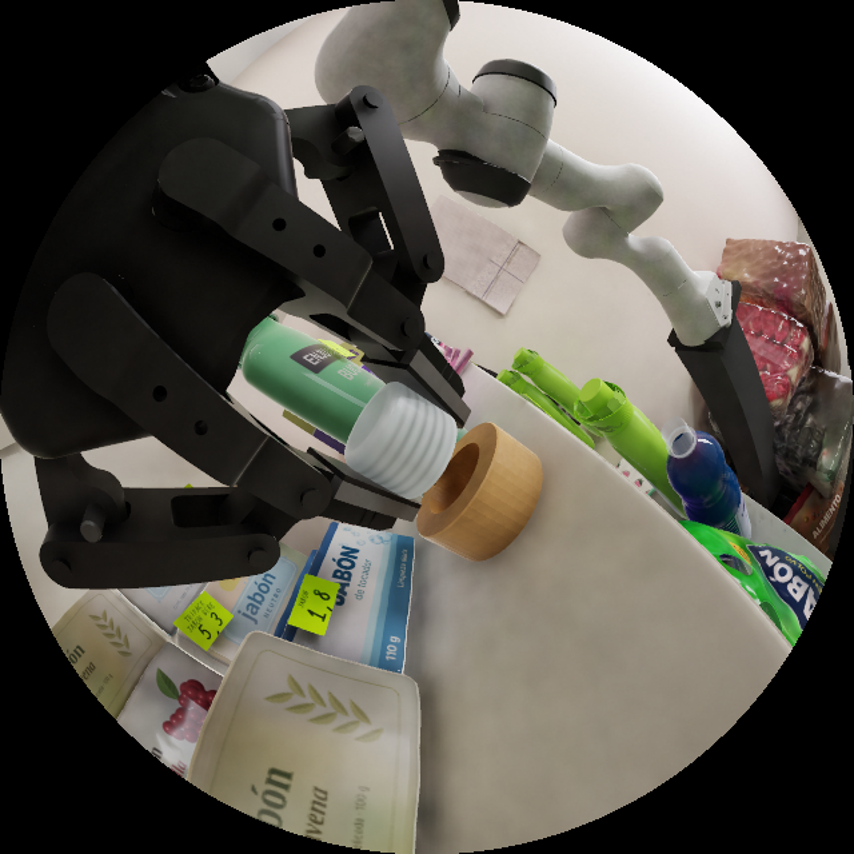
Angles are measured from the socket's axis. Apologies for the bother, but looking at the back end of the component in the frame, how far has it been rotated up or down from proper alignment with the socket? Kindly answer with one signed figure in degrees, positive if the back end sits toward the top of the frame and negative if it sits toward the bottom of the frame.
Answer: -2.0°
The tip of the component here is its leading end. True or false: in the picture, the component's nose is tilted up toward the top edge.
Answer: True
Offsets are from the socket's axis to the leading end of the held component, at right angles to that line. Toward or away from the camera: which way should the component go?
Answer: Away from the camera
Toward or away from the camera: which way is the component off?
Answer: Toward the camera
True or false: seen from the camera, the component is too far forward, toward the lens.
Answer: True
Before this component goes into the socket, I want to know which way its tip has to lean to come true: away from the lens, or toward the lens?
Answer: Toward the lens
